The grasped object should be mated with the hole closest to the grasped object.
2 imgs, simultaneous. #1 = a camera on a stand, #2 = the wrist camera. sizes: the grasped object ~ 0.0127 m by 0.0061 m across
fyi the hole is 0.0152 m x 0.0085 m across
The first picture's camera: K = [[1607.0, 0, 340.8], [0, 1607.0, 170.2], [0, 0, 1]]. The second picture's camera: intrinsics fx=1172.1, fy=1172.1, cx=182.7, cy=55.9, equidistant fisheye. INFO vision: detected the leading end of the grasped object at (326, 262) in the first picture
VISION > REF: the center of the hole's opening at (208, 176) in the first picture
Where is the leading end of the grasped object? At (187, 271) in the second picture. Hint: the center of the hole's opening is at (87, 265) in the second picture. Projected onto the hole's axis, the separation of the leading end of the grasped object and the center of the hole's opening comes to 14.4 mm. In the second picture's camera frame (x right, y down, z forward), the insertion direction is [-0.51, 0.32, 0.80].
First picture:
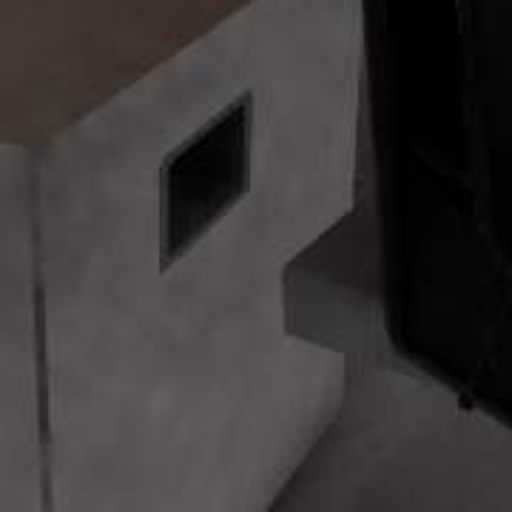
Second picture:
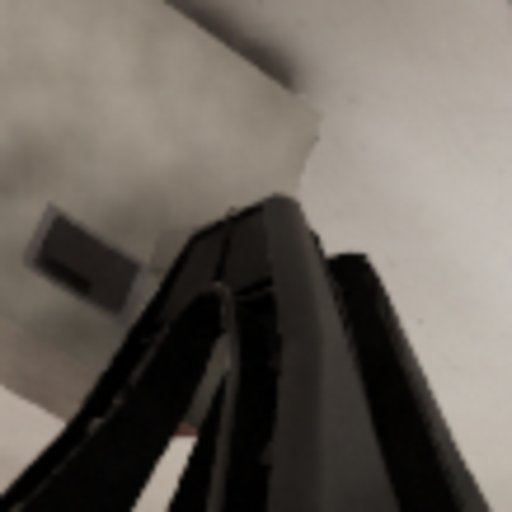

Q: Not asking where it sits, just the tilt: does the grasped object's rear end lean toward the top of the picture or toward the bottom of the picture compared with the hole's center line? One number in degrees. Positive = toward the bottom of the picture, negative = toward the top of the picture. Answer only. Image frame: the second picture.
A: 8
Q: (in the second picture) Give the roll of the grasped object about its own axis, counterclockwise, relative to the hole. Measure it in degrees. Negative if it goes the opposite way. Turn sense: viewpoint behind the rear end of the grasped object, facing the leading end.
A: 6
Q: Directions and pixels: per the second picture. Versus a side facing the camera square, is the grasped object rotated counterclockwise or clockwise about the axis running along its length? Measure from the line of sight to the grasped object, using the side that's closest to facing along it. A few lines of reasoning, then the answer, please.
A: Across its leading end, its midline runs from (180, 291) to (194, 251)
Square to the camera, that would run from (189, 293) to (185, 249)
So it's rolled about 29° clockwise
Answer: Clockwise
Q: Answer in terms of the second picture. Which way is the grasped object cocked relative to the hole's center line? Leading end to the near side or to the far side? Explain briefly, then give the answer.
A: Leading end at (187, 271)
20 mm back along its center line: (292, 261)
If it were straight, that would be at (271, 244)
The difference has a component of 15.5 px to the far side
At about 6.52 px/mm, that's 15.5 / 6.52 = 2.4 mm
Its rear end leans asin(2.4 / 20) = 7° that way, so its leading end points to the near side
Answer: Near side
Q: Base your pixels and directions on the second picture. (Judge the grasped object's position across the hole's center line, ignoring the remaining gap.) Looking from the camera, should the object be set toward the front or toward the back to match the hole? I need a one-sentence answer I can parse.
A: It should be set toward the front.
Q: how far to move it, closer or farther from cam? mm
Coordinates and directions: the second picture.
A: closer, 6.5 mm
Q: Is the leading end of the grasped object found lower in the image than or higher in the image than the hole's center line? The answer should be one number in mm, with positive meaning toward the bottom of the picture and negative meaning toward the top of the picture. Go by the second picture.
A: 5.3
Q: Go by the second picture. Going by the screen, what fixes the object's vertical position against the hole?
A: Bring it higher
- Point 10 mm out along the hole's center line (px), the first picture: (315, 198)
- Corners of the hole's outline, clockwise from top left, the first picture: (168, 164), (244, 101), (243, 188), (168, 257)
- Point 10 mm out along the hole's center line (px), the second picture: (120, 253)
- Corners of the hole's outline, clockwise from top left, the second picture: (56, 213), (141, 266), (118, 316), (31, 263)
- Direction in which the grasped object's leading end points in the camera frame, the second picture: [-0.64, 0.20, 0.74]
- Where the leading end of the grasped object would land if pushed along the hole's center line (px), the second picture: (137, 287)
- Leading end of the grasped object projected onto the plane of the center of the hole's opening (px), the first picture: (164, 227)
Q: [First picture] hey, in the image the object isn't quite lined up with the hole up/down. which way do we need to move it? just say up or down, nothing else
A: up
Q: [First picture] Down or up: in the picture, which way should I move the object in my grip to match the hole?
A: up
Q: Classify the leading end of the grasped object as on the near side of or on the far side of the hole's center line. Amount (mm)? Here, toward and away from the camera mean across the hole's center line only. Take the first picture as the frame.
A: Near side, 6.8 mm
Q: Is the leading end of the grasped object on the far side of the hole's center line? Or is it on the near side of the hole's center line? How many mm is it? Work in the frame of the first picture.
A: Near side, 6.8 mm
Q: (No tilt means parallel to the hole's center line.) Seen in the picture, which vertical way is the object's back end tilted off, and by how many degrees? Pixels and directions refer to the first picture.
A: Down, 4°
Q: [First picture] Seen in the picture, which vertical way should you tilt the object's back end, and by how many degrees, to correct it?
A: Up, 4°
